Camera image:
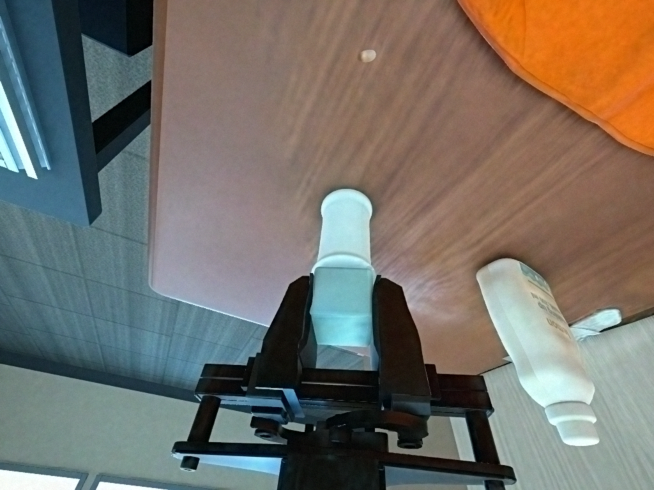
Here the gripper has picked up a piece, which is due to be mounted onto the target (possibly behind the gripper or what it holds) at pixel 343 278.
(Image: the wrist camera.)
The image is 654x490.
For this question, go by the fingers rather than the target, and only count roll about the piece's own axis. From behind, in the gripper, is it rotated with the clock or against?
with
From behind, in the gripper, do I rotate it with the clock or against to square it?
against
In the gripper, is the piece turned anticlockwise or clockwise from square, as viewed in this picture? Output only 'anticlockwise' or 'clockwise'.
clockwise
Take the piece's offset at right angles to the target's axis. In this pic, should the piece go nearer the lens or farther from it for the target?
Nearer
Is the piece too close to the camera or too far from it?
Too far
